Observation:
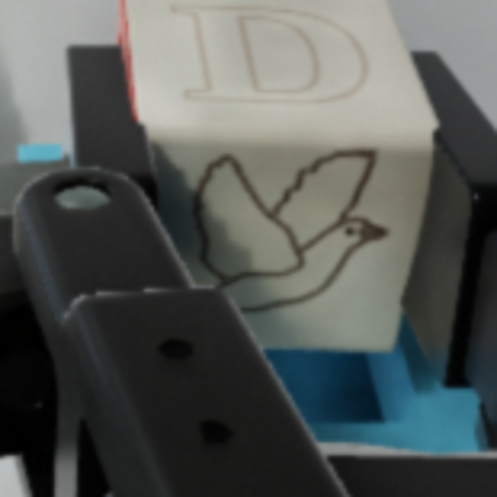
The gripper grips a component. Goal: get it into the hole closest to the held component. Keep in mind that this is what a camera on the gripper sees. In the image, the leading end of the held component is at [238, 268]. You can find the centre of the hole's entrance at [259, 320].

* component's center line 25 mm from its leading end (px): [265, 90]
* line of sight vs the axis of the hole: 41°
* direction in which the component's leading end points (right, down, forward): [-0.02, 0.84, 0.54]
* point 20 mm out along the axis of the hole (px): [275, 203]
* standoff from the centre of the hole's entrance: 8.5 mm
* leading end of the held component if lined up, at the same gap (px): [265, 273]
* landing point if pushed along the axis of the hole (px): [233, 315]
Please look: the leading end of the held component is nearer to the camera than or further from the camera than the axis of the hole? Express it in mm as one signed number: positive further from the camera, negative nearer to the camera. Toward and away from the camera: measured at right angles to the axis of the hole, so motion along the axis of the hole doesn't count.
0.1
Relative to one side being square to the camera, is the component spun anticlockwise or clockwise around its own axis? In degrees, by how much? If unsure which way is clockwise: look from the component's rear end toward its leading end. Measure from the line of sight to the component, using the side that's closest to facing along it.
anticlockwise, 12°
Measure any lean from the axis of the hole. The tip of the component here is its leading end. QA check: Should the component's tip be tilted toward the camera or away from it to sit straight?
The tip should be tilted 8° away from the camera.
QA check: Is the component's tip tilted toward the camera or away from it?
The tip is tilted 8° toward the camera.
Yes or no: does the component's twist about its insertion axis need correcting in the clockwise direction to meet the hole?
No
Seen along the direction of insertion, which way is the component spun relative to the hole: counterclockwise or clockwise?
It's spun clockwise.
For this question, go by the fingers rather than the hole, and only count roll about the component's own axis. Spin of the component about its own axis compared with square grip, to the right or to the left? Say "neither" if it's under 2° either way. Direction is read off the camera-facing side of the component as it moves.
neither
